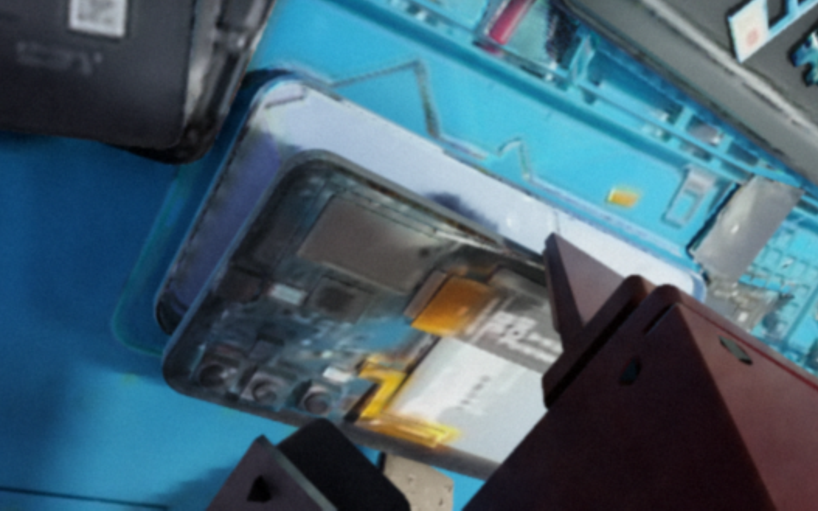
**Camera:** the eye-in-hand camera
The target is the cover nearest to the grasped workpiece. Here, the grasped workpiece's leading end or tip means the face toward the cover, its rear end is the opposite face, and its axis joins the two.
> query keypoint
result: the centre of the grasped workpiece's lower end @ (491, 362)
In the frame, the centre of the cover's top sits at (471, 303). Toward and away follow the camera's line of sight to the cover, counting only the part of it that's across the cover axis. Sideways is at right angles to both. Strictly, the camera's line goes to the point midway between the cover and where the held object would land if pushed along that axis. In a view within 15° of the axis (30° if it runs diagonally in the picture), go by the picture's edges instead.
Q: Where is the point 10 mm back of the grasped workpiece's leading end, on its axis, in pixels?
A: (501, 389)
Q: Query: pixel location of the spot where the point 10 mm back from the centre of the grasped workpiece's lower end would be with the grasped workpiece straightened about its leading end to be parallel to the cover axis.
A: (506, 384)
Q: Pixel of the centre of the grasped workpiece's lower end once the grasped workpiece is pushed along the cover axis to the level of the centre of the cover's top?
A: (467, 326)
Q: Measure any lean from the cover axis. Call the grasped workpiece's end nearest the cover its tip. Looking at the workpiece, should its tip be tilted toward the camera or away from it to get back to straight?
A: away
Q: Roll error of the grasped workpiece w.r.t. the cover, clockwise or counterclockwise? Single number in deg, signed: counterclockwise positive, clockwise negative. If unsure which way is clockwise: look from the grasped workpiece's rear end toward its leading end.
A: -1.5
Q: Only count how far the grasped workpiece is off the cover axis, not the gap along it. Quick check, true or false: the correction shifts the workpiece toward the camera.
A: True
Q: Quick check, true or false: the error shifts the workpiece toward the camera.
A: False
